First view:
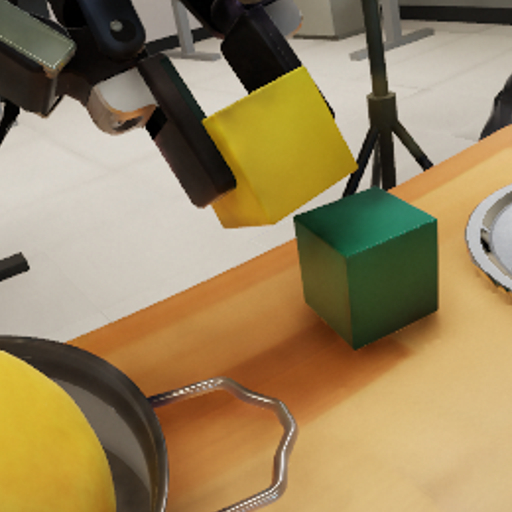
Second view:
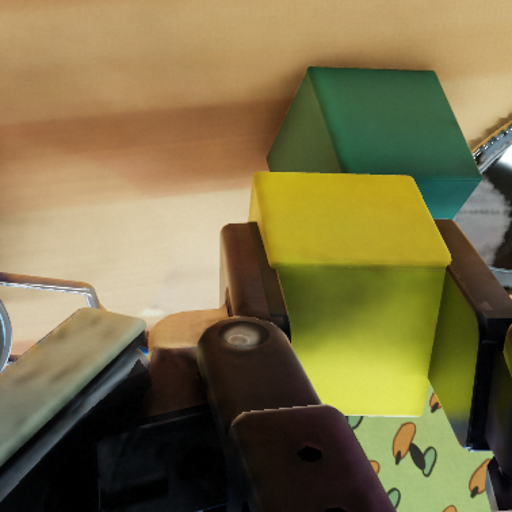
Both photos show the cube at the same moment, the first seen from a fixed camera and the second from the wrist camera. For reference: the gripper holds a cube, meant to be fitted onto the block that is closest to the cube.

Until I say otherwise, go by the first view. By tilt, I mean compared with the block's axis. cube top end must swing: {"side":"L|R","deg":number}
{"side":"R","deg":20}
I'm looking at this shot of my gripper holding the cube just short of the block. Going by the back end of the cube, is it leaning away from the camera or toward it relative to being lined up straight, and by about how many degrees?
Away from the camera, 13°
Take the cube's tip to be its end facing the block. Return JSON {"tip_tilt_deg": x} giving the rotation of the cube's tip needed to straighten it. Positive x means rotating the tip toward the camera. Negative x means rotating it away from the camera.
{"tip_tilt_deg": -13}
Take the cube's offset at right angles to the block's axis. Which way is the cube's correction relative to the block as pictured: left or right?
Right
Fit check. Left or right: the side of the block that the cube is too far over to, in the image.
Left
